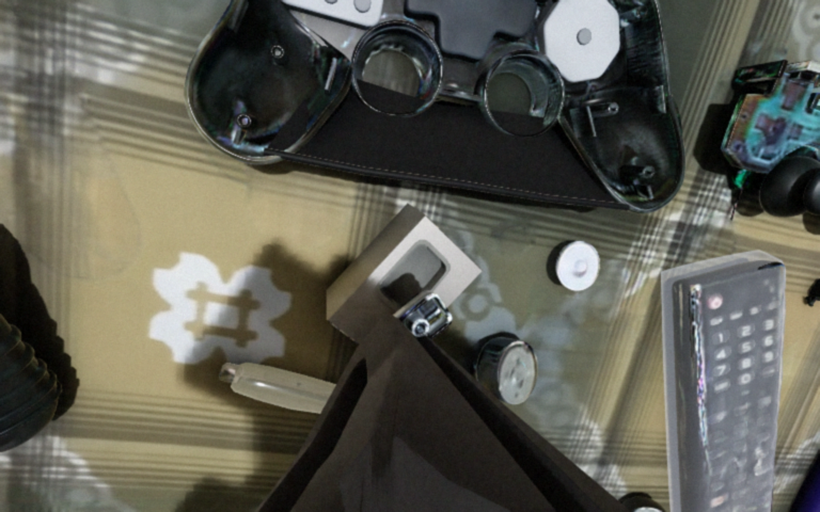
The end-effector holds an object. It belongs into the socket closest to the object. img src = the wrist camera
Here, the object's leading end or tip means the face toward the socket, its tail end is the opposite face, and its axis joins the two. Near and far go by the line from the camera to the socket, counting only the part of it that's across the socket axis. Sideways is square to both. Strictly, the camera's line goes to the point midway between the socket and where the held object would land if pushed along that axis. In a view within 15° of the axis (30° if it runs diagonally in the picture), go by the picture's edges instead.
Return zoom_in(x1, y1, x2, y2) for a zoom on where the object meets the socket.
zoom_in(310, 210, 490, 390)
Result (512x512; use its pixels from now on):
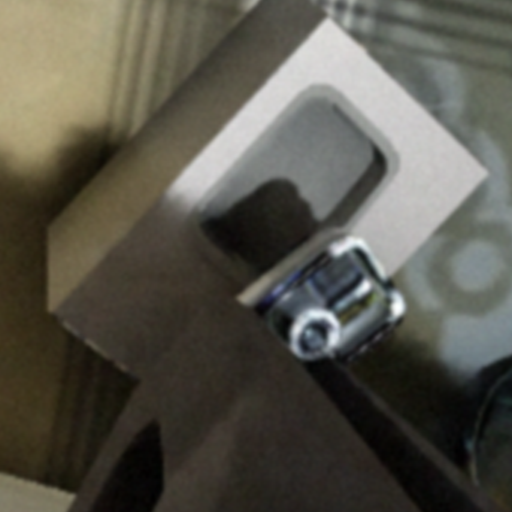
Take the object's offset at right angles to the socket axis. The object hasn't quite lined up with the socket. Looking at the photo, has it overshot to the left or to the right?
It has overshot to the left.
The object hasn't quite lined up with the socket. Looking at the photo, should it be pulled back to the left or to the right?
It should be pulled back to the right.
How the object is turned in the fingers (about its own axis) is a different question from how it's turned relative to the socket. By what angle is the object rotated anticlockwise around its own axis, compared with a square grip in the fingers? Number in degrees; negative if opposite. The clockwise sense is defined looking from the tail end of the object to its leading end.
-20
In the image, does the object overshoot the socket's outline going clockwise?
Yes.
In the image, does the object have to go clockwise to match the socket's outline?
No.
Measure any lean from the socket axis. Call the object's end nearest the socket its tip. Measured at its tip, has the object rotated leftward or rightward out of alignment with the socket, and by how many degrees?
Leftward, 9°
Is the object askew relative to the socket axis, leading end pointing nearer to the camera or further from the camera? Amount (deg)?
further, 2°
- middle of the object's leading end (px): (286, 318)
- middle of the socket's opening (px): (296, 194)
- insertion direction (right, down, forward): [-0.20, -0.25, 0.95]
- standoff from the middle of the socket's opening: 2.59 cm
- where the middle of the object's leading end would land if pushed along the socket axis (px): (243, 229)
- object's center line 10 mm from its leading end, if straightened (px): (309, 364)
